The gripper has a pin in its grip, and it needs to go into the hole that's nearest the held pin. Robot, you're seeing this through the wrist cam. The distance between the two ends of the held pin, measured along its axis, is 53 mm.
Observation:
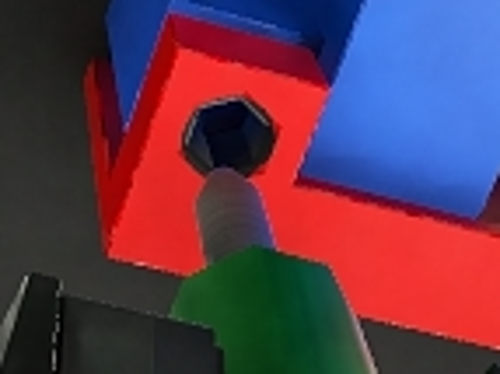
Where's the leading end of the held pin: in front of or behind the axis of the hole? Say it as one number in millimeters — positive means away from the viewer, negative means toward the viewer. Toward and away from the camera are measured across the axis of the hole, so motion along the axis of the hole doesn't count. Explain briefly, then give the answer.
Leading end at (222, 179), hole at (229, 139)
Gap along the axis ≈ 12.9 mm
Pushed straight in, it lands at (204, 118)
Its miss has a component of 27.4 px toward the viewer
Scale that way ≈ 9.06 px/mm
Offset = 27.4 / 9.06 = 3.0 mm
So: -3.0
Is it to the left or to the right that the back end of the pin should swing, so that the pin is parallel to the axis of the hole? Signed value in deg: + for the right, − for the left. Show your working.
Leading end at (222, 179)
20 mm back along its center line: (250, 298)
If it were straight, that would be at (256, 299)
The difference has a component of 4.8 px to the left
At about 12.81 px/mm, that's 4.8 / 12.81 = 0.4 mm
Its back end leans asin(0.4 / 20) = 1° that way, so its leading end points to the right
So: 1
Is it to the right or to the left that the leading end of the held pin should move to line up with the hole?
Right
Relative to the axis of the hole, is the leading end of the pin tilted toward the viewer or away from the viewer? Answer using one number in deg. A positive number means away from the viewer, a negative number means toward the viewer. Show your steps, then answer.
Leading end at (222, 179)
20 mm back along its center line: (250, 298)
If it were straight, that would be at (256, 299)
The difference has a component of 3.1 px toward the viewer
At about 10.85 px/mm, that's 3.1 / 10.85 = 0.3 mm
Its back end leans asin(0.3 / 20) = 1° that way, so its leading end points away from the viewer
So: 1
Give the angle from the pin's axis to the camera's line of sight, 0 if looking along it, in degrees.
28 degrees
